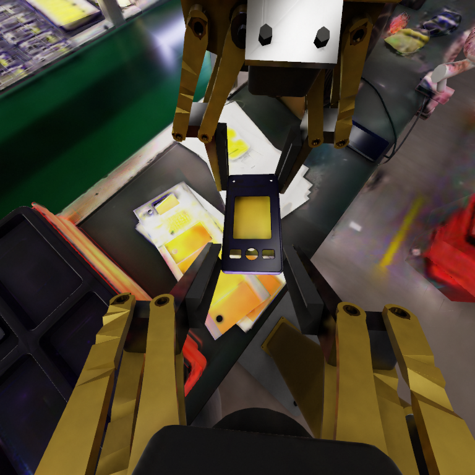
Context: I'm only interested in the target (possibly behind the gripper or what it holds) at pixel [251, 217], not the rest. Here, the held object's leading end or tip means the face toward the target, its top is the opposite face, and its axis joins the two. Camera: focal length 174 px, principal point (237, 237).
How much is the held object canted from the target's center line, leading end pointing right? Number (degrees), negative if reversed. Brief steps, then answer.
Leading end at (252, 220)
10 mm back along its center line: (252, 215)
If it were straight, that would be at (253, 216)
The difference has a component of 1.0 px left
At about 1.1 px/mm, that's 1.0 / 1.1 = 0.9 mm
Its top leans asin(0.9 / 10) = 5° that way, so its leading end points right
=> 5

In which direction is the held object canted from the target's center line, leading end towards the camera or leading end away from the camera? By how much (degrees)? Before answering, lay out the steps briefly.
Leading end at (252, 220)
10 mm back along its center line: (252, 215)
If it were straight, that would be at (253, 216)
The difference has a component of 0.8 px away from the camera
At about 1.01 px/mm, that's 0.8 / 1.01 = 0.8 mm
Its top leans asin(0.8 / 10) = 5° that way, so its leading end points towards the camera
=> towards, 5°

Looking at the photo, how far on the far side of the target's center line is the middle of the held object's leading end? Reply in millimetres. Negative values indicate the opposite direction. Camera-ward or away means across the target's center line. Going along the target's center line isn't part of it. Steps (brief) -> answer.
Leading end at (252, 220), target at (251, 217)
Gap along the axis ≈ 11.6 mm
Pushed straight on, it lands at (251, 225)
Its miss has a component of 7.1 px towards the camera
Scale that way ≈ 0.9 px/mm
Offset = 7.1 / 0.9 = 7.9 mm
=> -7.9

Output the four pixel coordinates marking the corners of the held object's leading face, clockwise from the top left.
(228, 178), (277, 177), (282, 275), (221, 273)

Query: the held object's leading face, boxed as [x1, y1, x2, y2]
[221, 177, 282, 275]

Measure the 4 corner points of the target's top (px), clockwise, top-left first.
(230, 183), (271, 185), (274, 256), (227, 255)

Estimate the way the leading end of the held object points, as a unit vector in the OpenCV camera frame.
[0.07, 0.38, 0.92]
